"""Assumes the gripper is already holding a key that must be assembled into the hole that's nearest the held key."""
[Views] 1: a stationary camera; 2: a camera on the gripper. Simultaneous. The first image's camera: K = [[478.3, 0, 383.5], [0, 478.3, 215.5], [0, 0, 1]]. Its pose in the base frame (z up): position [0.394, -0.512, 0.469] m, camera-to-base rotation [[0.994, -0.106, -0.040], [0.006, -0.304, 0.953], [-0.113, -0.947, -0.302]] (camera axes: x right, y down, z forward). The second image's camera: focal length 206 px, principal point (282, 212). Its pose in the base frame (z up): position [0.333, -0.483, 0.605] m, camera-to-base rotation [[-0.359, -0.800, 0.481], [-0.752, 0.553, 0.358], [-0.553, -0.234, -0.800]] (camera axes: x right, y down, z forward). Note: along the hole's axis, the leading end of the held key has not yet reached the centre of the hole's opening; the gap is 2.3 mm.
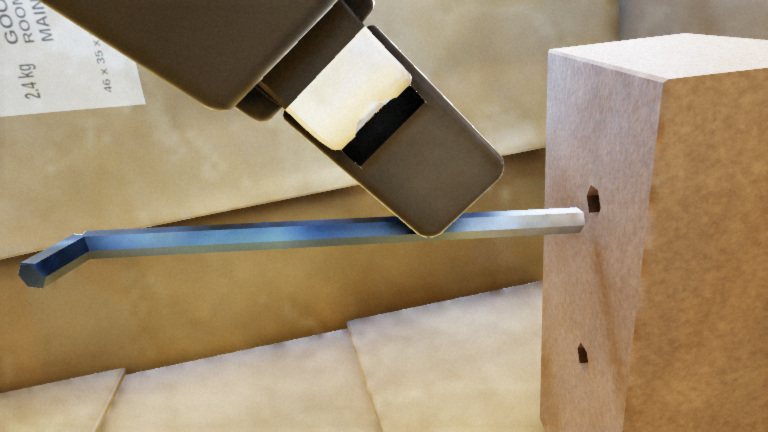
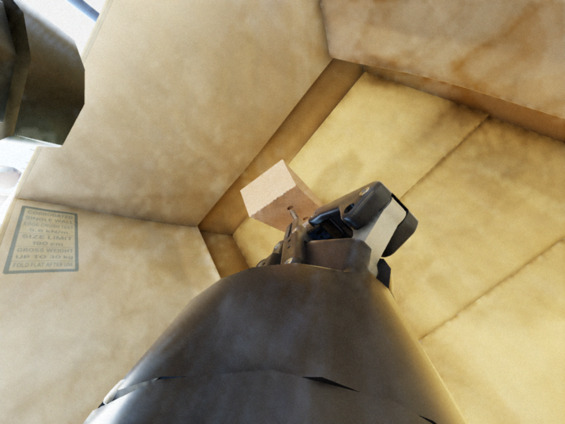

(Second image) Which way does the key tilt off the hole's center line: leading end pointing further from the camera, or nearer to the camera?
Further

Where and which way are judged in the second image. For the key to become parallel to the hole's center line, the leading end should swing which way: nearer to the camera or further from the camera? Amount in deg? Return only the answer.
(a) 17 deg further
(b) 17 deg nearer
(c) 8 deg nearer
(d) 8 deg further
c

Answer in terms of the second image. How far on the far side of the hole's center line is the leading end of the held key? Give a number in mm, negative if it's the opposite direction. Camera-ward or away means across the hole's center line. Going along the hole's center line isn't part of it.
+4.4

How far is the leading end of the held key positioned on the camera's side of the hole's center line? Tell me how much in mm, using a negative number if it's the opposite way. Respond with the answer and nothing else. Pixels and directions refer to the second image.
-4.4
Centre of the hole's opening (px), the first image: (593, 202)
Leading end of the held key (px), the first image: (579, 220)
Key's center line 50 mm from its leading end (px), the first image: (341, 232)
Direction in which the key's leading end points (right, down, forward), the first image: [0.99, -0.05, 0.11]
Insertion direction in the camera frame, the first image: [0.99, -0.11, -0.04]
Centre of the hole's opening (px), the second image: (290, 207)
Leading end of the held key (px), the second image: (292, 211)
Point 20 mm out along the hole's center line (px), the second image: (298, 224)
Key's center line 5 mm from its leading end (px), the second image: (294, 215)
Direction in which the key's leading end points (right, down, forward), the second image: [-0.39, -0.70, 0.60]
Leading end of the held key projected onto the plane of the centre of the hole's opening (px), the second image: (291, 209)
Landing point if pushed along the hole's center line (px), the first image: (590, 218)

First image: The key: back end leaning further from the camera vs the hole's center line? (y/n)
No

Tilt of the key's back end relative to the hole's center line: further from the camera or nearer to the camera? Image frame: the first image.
Nearer
